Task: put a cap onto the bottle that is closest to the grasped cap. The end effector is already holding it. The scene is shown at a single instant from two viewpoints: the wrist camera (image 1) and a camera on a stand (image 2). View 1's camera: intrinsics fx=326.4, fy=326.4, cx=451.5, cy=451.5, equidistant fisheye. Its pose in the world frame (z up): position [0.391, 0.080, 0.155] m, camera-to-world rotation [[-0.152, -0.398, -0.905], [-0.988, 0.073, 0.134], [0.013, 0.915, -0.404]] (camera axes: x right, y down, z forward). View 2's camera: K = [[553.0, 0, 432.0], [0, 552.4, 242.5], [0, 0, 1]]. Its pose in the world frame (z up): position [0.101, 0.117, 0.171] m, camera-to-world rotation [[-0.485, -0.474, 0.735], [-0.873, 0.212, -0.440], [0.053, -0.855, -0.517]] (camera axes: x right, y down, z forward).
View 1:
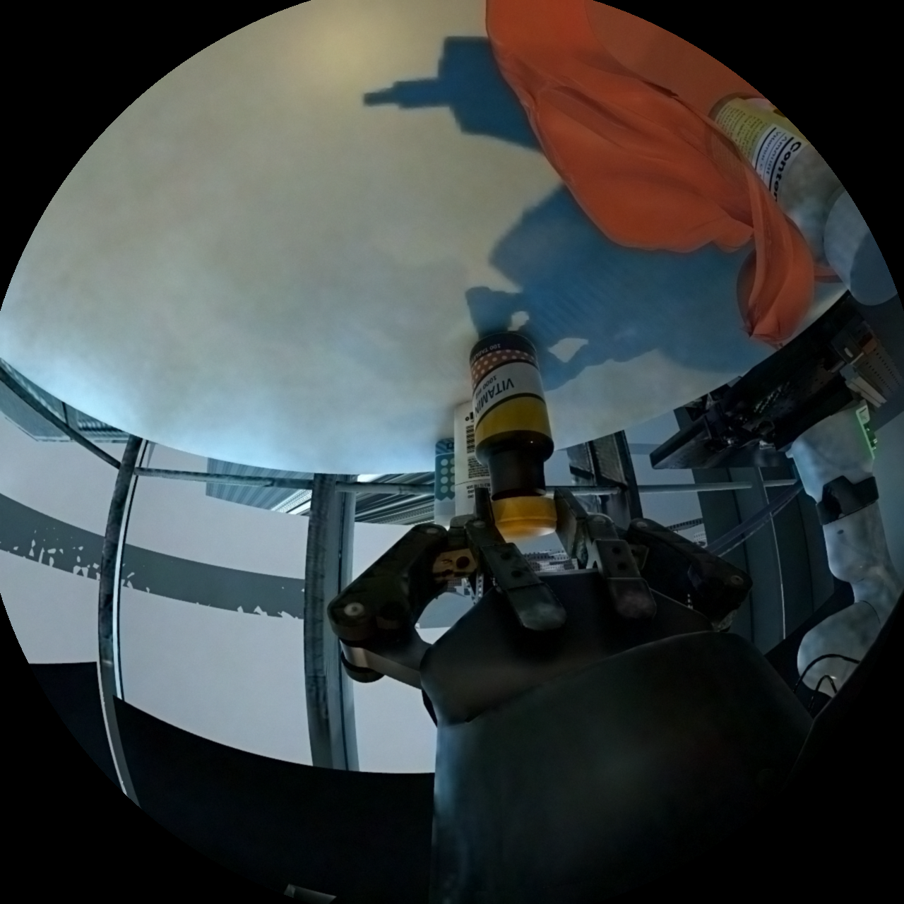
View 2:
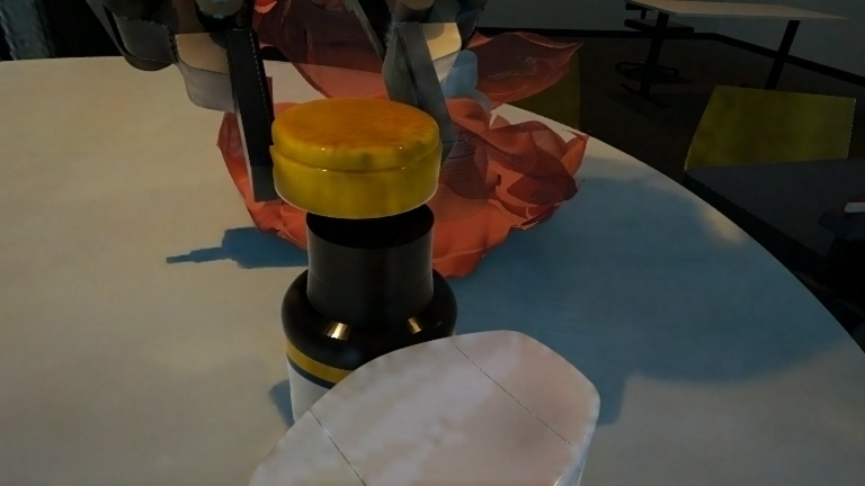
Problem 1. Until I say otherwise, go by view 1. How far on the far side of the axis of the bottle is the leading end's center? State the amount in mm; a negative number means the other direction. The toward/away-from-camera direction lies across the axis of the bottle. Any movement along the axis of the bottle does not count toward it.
-6
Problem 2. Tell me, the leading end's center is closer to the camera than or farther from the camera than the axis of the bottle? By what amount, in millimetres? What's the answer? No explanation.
closer, 6 mm
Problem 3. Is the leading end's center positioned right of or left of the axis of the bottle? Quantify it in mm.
0 mm
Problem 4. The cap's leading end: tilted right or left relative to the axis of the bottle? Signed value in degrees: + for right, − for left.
0
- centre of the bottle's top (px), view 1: (518, 496)
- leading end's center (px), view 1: (518, 506)
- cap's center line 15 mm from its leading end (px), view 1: (520, 533)
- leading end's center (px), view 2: (357, 179)
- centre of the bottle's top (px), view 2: (370, 215)
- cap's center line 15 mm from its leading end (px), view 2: (356, 121)
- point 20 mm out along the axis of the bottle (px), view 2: (370, 138)
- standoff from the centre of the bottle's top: 7 mm
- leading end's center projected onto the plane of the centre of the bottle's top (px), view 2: (358, 205)
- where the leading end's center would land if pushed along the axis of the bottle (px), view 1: (517, 493)
